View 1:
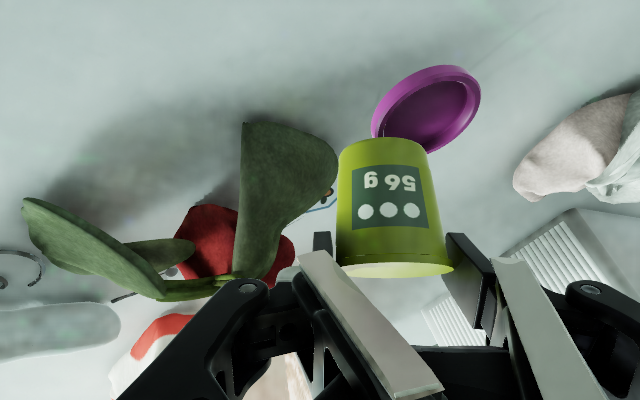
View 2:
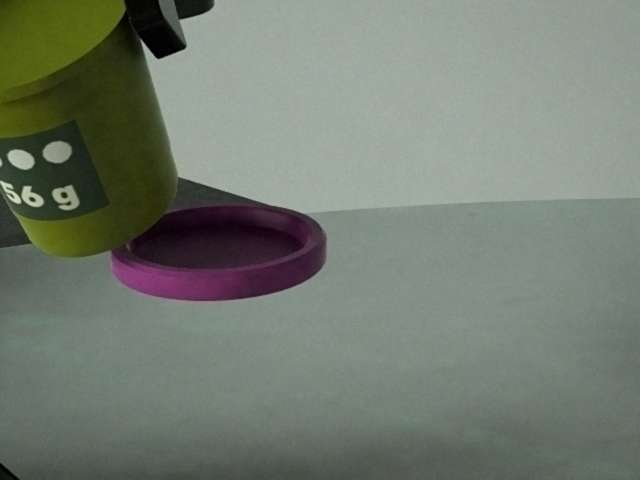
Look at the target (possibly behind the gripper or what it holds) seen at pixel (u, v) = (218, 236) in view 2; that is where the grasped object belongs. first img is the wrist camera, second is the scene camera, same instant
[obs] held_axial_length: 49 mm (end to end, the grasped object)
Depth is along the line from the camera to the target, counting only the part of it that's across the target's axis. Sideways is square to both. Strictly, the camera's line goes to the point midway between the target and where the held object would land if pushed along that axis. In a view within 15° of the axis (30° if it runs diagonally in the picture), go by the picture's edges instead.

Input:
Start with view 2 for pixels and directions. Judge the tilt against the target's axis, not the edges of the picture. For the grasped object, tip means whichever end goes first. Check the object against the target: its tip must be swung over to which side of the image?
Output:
Left

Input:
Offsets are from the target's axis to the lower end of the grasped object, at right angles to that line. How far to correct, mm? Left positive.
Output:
-25.7 mm

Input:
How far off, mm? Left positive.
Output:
25.7 mm

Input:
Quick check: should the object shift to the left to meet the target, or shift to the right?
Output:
It should shift to the right.

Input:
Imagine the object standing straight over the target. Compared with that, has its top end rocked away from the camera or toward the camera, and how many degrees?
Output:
Toward the camera, 17 degrees.

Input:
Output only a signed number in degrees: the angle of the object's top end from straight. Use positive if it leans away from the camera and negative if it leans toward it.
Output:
-17

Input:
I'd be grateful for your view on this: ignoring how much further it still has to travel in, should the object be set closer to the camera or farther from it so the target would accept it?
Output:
farther

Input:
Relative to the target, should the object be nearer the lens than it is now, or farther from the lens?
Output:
Farther

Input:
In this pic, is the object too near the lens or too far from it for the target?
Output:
Too near
